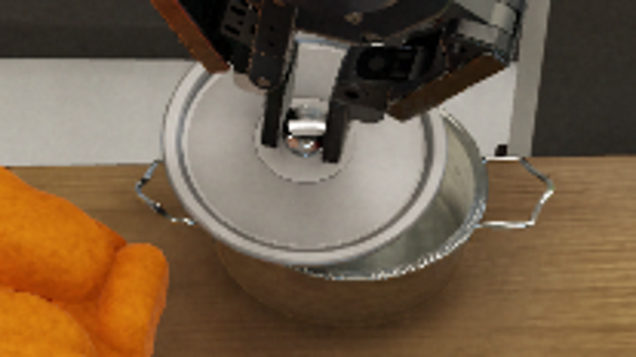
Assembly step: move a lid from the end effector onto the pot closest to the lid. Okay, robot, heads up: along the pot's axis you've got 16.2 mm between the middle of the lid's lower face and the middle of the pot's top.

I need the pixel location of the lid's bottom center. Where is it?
(300, 152)

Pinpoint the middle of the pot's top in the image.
(346, 175)

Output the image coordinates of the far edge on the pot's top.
(356, 74)

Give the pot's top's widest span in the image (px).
286 px

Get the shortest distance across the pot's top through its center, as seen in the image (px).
202 px

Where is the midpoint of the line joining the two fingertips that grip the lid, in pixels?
(306, 130)

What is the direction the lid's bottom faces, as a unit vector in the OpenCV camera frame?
[-0.05, 0.50, 0.87]

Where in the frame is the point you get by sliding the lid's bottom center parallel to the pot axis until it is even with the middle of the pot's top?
(297, 185)

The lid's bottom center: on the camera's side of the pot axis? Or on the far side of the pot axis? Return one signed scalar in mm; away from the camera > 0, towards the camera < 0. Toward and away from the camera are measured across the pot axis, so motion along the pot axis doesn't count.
-8

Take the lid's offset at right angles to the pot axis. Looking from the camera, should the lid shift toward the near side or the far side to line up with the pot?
Far side

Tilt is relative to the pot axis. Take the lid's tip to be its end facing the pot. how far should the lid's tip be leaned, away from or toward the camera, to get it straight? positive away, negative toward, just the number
-13°
